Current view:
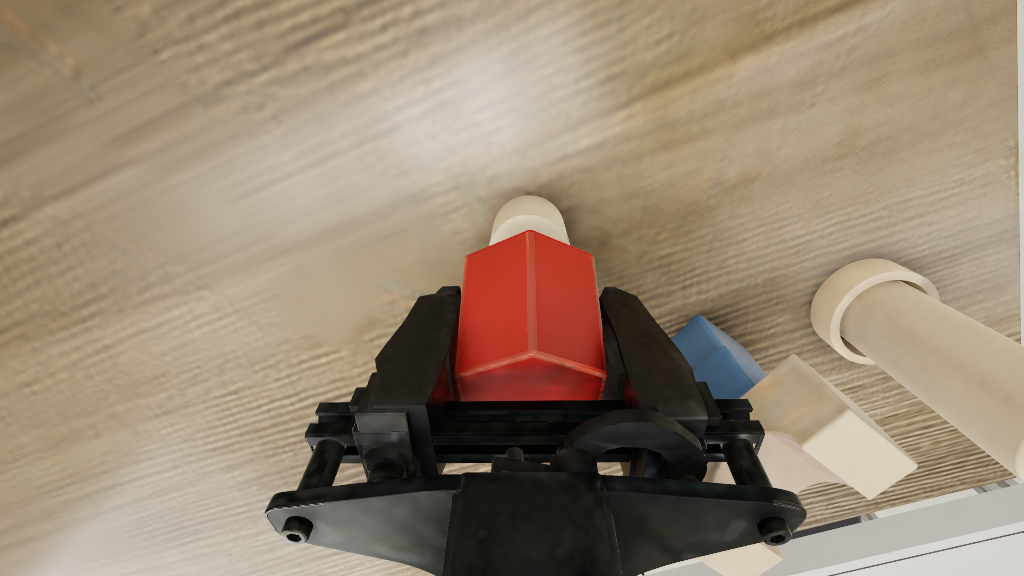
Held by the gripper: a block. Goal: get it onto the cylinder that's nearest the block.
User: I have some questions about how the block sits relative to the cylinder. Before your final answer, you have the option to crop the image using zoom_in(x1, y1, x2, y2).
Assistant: zoom_in(380, 130, 700, 450)
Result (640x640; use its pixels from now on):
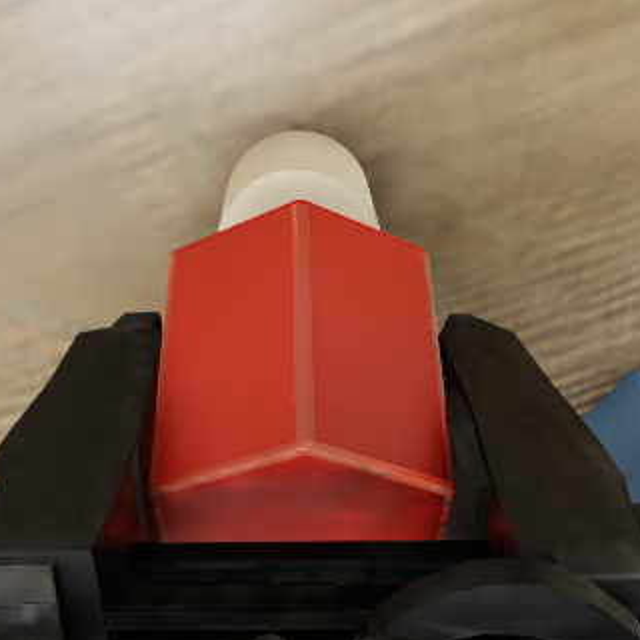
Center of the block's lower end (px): [298, 293]
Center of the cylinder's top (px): [298, 249]
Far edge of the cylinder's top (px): [300, 326]
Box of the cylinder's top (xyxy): [215, 169, 382, 325]
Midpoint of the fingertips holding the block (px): [298, 377]
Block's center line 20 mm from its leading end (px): [300, 402]
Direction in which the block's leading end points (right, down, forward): [0.01, -0.80, 0.59]
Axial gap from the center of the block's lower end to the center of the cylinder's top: 16.6 mm
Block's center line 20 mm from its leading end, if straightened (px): [299, 346]
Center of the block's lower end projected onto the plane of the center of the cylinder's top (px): [297, 258]

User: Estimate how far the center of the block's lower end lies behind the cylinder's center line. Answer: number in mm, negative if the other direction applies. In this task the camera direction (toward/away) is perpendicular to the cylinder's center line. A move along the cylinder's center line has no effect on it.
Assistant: 1.5

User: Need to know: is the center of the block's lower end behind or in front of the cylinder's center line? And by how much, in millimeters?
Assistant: Behind, 1.5 mm

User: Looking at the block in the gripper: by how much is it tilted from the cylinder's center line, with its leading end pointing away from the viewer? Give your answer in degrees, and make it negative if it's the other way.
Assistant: -30.6
